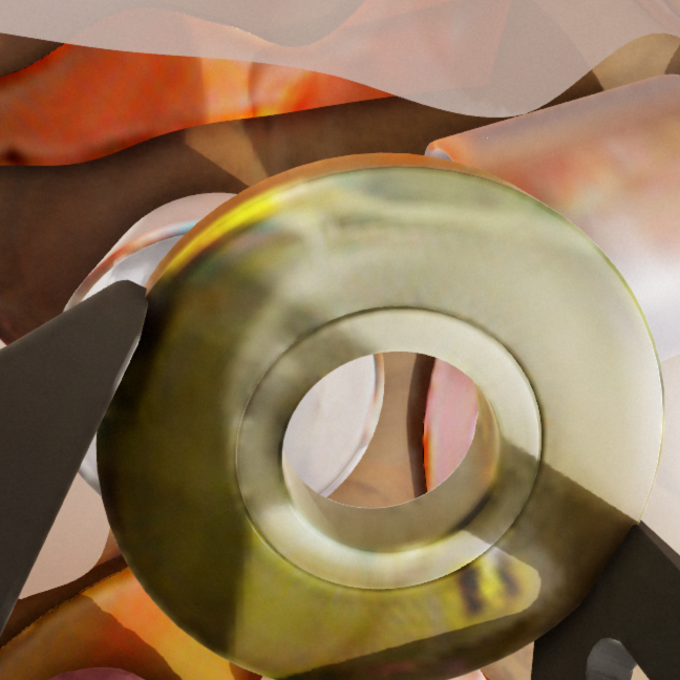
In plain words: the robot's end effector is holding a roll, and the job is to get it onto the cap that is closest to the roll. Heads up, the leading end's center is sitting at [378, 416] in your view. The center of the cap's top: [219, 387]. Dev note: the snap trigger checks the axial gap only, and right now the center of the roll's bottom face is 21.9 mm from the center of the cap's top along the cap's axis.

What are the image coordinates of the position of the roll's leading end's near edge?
[337, 155]

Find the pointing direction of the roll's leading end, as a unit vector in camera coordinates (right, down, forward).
[-0.14, -0.31, 0.94]

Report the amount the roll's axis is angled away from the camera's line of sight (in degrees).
25

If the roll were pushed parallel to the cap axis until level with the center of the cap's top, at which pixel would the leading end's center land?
[353, 354]

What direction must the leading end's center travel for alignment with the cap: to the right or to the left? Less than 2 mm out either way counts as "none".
left

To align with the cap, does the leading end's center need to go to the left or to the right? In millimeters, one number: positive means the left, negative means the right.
18

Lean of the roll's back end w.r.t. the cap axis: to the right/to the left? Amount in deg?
1° left

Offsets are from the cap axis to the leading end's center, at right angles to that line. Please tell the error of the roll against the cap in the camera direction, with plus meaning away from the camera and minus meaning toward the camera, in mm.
-1 mm

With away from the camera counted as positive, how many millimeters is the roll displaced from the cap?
-1 mm

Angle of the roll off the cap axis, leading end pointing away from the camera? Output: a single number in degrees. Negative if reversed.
-2

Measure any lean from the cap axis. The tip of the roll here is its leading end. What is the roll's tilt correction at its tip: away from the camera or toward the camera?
The tip needs 2° away from the camera.
